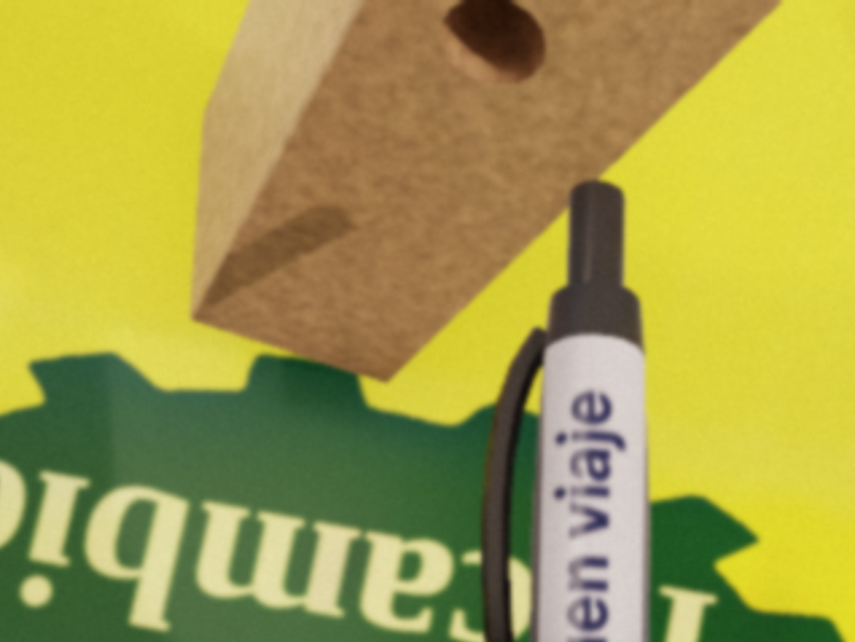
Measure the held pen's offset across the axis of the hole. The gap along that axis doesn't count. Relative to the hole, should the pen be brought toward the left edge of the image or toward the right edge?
It should be brought toward the left edge.
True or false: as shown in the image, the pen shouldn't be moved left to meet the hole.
False
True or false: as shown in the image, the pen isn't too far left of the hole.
True
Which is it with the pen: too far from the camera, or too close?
Too far from the camera, 2 mm.
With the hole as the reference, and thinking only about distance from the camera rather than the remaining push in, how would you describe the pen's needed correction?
Closer to the camera
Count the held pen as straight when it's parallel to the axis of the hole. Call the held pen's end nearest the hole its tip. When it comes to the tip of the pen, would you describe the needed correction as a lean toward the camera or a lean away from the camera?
Away
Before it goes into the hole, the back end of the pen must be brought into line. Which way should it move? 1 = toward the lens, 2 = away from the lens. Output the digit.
1
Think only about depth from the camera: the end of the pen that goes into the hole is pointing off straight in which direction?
Toward the camera
